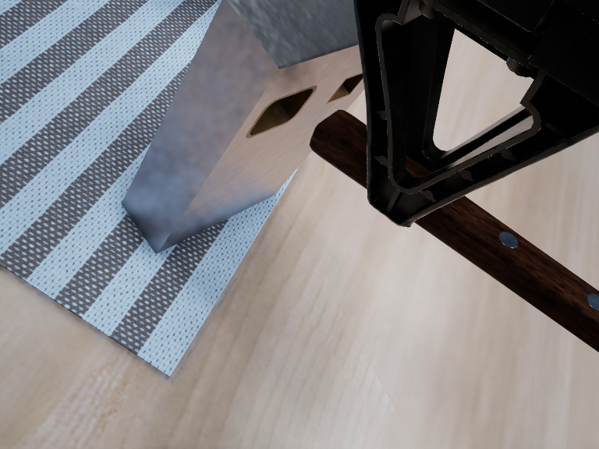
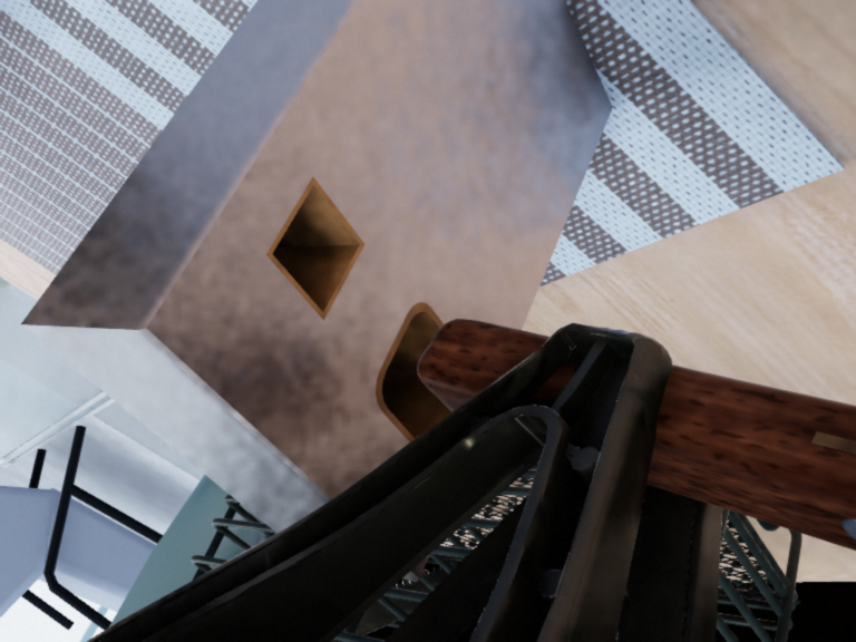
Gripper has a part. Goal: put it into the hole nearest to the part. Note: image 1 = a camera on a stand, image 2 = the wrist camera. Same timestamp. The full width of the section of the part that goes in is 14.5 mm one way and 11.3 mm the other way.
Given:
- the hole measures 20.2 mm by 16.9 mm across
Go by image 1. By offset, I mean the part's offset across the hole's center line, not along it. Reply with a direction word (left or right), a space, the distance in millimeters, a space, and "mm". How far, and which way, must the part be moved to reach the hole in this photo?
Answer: left 7 mm
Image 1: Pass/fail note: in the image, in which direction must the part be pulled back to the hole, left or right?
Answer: Left
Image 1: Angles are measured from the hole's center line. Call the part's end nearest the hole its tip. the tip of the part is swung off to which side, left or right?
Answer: left
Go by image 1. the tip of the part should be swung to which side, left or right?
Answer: right
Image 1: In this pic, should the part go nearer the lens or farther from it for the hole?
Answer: Nearer
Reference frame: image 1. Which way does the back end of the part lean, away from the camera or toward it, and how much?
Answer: Toward the camera, 3.9 degrees.
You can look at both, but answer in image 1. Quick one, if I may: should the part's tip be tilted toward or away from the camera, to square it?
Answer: Toward
